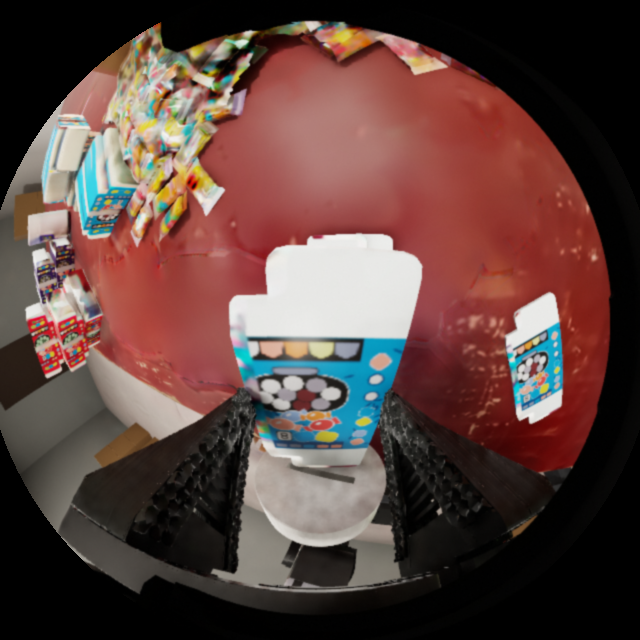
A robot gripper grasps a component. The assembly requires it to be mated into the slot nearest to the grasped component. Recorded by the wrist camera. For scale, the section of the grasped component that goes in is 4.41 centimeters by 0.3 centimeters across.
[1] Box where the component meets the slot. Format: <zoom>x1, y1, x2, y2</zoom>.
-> <zoom>130, 140, 520, 530</zoom>
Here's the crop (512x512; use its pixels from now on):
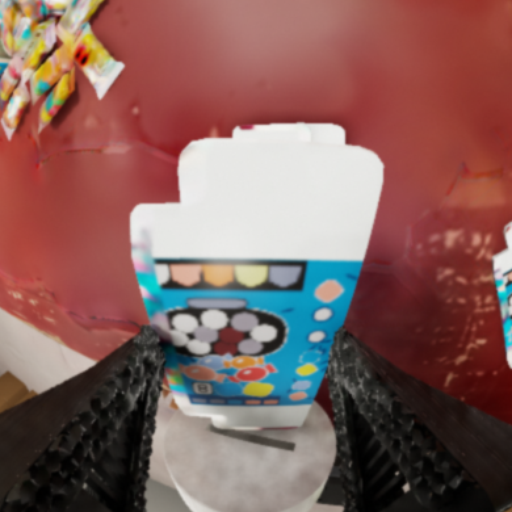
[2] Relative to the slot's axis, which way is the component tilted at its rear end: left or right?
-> right
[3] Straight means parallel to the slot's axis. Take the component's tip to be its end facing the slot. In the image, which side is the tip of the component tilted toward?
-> Left
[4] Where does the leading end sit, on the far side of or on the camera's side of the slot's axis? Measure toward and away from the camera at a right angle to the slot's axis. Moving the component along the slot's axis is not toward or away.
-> far side
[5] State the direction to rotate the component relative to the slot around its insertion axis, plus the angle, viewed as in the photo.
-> clockwise, 18°
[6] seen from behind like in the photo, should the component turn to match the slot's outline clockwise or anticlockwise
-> clockwise
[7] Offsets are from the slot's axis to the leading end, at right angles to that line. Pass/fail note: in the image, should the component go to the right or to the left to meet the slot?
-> To the left
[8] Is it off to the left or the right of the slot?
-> right
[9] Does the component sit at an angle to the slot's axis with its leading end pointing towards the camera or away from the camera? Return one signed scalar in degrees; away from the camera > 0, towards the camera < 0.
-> 12
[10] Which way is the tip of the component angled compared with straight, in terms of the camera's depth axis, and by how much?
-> Away from the camera, 12°
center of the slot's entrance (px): (249, 437)
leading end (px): (257, 427)
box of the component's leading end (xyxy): [217, 423, 297, 428]
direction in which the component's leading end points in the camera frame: [-0.03, 0.85, 0.53]
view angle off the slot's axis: 32°
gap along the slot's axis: 2.6 mm
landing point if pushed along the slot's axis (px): (257, 429)
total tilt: 12°
